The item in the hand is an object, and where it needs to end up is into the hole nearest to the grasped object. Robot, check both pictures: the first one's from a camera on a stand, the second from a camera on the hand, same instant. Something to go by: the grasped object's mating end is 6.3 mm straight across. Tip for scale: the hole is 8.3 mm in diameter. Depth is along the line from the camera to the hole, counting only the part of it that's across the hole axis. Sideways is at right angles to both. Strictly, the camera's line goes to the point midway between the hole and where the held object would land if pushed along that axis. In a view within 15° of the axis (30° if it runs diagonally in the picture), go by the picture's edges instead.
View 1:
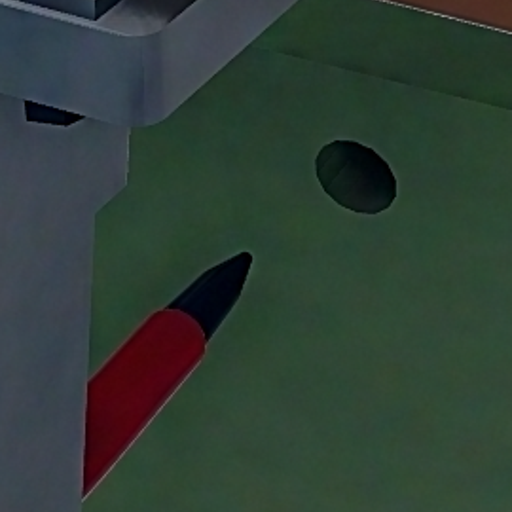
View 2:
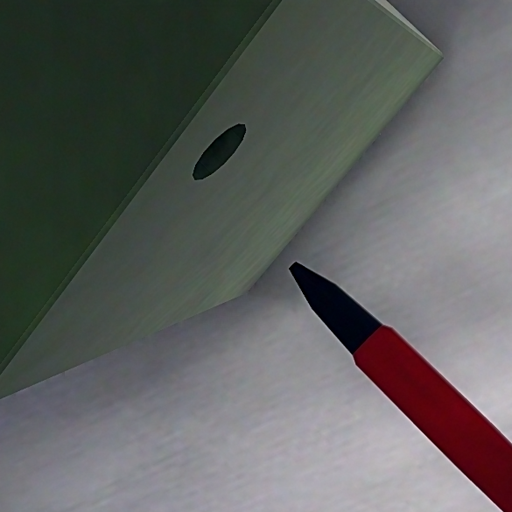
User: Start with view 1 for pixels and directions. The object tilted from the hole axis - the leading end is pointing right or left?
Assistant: right
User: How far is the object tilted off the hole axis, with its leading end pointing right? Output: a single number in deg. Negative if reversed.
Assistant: 2
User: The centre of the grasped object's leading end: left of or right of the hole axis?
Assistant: left
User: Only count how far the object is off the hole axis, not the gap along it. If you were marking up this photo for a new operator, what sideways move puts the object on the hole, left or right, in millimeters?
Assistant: Right, 3.3 mm
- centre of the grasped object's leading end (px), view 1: (246, 257)
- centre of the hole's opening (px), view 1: (355, 177)
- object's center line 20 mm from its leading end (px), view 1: (132, 385)
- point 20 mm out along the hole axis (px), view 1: (257, 303)
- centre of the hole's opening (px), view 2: (219, 152)
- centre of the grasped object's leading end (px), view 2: (292, 265)
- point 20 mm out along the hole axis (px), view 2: (351, 274)
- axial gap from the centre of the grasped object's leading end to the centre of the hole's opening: 14.3 mm
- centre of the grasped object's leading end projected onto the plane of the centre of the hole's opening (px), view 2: (199, 179)
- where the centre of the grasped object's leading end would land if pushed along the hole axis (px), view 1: (316, 169)
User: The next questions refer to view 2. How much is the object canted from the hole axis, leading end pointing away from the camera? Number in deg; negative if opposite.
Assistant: 1
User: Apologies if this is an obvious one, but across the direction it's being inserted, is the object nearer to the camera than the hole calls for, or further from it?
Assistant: further
